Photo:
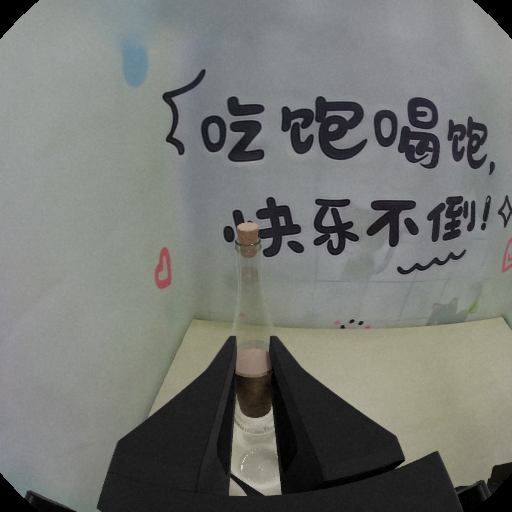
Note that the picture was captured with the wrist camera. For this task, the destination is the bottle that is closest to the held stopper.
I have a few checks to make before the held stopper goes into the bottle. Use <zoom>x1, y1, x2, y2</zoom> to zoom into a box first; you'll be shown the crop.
<zoom>220, 310, 370, 460</zoom>
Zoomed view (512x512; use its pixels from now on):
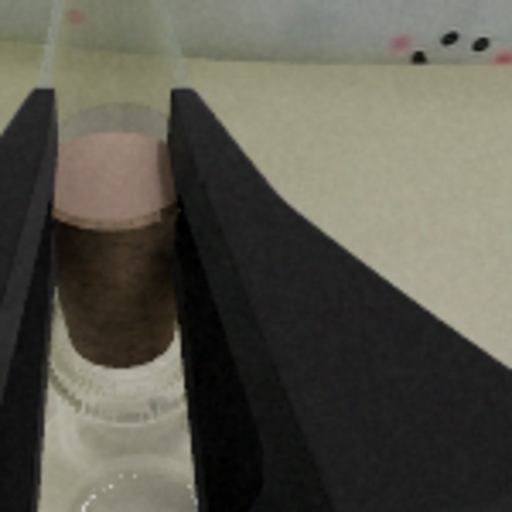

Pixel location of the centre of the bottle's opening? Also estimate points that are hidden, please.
(125, 320)

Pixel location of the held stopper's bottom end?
(122, 334)

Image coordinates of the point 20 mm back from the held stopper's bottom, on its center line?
(117, 244)

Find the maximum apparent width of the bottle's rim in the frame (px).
132 px

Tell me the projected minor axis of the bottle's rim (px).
113 px

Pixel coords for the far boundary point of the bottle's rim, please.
(120, 265)

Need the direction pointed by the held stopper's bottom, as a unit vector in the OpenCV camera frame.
[0.03, 0.98, 0.18]

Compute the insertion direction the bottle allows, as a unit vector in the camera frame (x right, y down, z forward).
[0.03, 0.87, 0.50]

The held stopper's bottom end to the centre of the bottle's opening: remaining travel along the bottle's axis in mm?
5.9 mm

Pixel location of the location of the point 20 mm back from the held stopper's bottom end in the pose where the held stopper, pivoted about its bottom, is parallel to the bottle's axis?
(117, 281)

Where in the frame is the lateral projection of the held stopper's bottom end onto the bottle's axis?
(124, 307)

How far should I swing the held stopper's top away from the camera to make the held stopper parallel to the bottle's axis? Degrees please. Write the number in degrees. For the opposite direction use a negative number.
-20

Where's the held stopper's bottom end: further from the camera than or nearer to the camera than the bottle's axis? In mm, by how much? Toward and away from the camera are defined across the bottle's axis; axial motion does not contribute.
nearer, 4.9 mm
